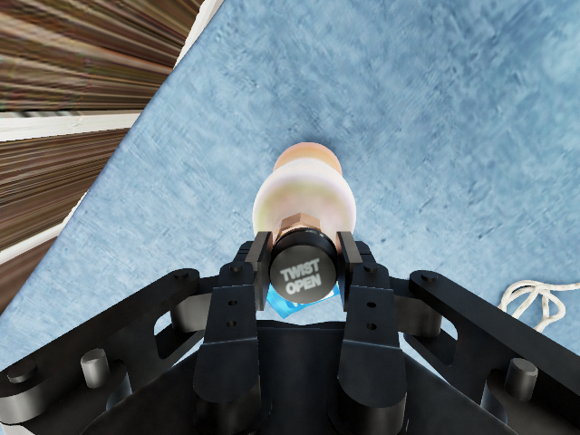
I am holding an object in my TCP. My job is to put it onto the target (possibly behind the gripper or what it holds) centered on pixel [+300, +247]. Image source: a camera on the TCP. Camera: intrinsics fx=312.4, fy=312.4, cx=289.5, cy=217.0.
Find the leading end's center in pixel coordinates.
x=304, y=258

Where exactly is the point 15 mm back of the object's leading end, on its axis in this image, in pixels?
x=303, y=273

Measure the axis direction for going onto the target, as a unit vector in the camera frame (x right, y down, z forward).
[0.05, -0.33, 0.94]

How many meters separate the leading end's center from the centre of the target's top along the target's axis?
0.0020 m

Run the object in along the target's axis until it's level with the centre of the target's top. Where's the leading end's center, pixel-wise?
x=304, y=256

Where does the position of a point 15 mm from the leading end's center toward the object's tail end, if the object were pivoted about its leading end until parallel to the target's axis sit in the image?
x=304, y=273

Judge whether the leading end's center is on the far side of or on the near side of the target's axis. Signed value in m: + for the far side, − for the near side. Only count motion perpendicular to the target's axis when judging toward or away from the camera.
0.0049

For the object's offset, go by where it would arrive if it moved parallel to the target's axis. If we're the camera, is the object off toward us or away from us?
away from us

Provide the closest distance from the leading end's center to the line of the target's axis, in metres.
0.0053 m
